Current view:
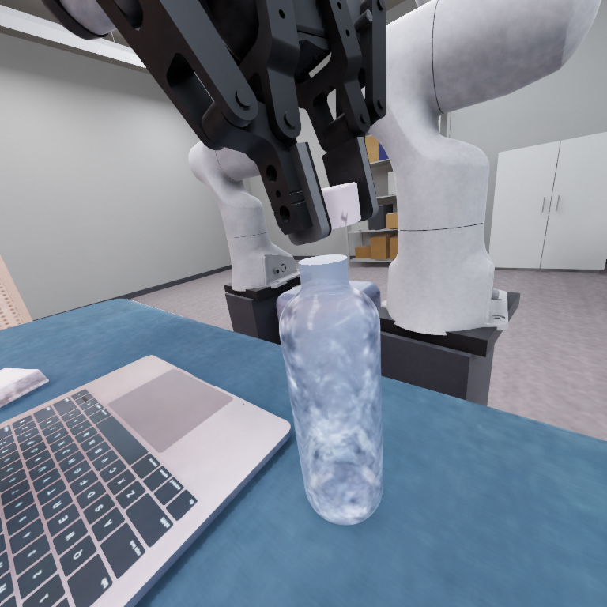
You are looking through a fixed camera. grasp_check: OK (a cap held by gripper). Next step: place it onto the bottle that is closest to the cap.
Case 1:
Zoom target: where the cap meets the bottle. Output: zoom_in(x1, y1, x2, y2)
zoom_in(260, 170, 400, 310)
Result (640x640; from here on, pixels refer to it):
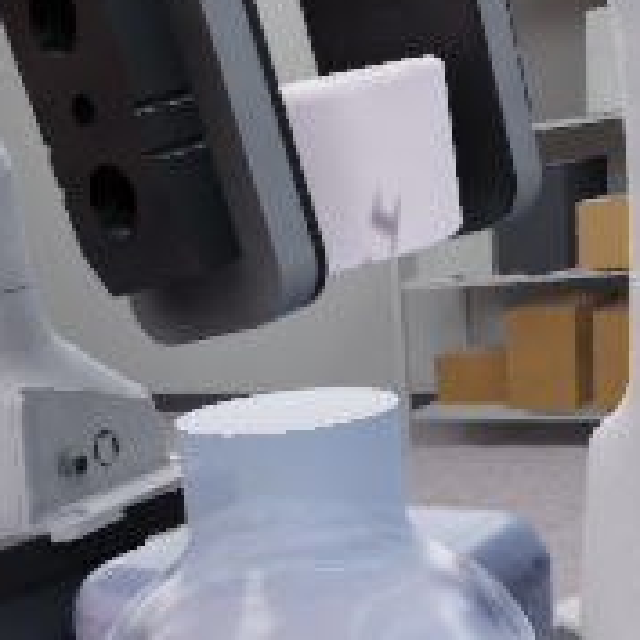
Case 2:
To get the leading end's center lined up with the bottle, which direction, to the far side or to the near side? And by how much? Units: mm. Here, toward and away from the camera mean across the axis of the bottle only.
Unclear from this view: somewhere between 6.0 mm to the near side and 5.0 mm to the far side. A closer look or another angle would help.
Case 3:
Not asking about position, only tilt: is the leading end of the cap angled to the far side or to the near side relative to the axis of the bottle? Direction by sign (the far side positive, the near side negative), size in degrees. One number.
+5
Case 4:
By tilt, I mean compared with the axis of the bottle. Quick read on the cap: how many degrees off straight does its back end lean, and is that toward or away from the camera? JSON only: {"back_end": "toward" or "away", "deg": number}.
{"back_end": "toward", "deg": 5}
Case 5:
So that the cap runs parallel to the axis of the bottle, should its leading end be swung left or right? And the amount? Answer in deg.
4° left
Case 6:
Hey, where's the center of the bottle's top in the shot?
[286, 409]
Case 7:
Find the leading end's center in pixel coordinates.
[314, 253]
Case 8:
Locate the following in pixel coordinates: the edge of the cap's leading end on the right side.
[460, 224]
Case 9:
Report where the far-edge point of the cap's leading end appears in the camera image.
[310, 234]
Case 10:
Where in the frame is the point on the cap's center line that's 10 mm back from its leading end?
[299, 159]
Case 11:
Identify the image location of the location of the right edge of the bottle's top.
[401, 397]
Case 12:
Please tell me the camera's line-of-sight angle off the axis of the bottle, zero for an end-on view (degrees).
80
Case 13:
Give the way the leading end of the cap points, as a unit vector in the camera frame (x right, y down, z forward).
[0.20, 0.90, 0.39]
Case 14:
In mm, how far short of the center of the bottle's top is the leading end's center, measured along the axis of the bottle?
17.0 mm
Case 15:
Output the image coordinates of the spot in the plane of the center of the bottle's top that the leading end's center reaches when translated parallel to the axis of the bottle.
[328, 405]
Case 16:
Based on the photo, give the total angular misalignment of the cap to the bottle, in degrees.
6
